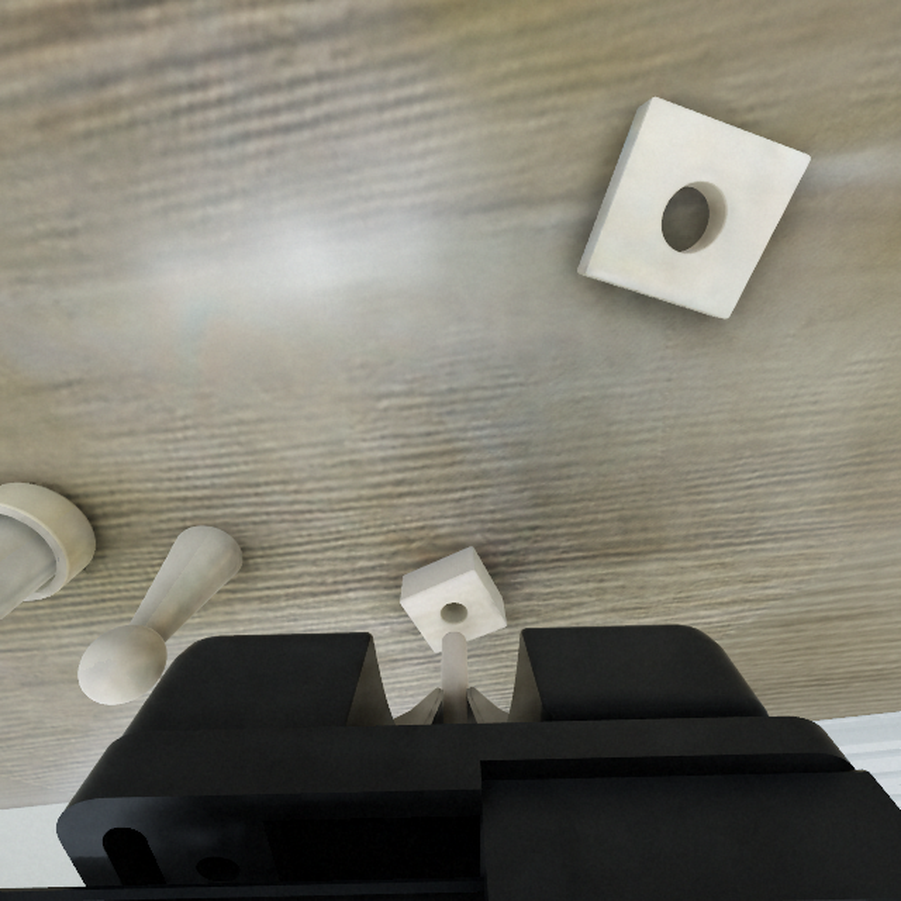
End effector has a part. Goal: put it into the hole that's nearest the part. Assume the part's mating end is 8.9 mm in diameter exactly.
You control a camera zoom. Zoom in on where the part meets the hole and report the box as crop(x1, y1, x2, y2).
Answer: crop(370, 540, 560, 730)
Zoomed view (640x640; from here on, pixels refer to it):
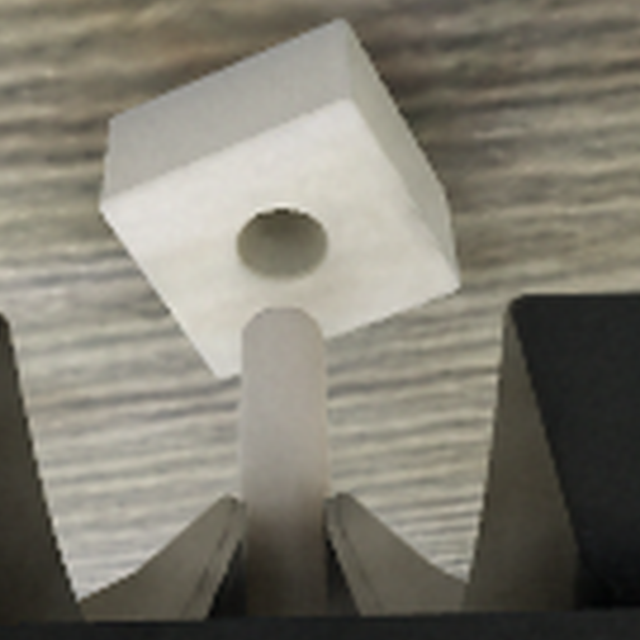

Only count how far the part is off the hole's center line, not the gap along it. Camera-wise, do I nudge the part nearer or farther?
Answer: nearer

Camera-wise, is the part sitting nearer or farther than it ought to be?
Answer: farther

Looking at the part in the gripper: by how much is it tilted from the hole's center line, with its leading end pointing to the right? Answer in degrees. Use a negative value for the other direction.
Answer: 1

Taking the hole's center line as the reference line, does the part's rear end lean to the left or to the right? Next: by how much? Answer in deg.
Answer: left, 1°

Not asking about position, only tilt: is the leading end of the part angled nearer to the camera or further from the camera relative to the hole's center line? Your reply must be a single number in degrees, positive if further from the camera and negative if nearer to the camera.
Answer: 0

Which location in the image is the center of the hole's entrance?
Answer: (282, 247)

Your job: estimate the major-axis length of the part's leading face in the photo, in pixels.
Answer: 83 px

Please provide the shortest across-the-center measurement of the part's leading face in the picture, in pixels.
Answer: 62 px

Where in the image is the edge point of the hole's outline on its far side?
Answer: (283, 283)

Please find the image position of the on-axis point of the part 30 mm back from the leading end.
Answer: (284, 595)

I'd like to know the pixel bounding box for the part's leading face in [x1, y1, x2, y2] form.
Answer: [241, 303, 323, 365]

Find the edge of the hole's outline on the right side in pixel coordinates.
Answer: (328, 246)

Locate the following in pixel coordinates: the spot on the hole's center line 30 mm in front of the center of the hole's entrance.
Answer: (290, 487)

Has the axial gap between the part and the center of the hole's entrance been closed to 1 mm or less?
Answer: no

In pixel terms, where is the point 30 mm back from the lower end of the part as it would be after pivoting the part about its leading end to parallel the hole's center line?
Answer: (290, 594)

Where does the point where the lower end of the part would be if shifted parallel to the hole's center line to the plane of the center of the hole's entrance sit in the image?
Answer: (281, 301)
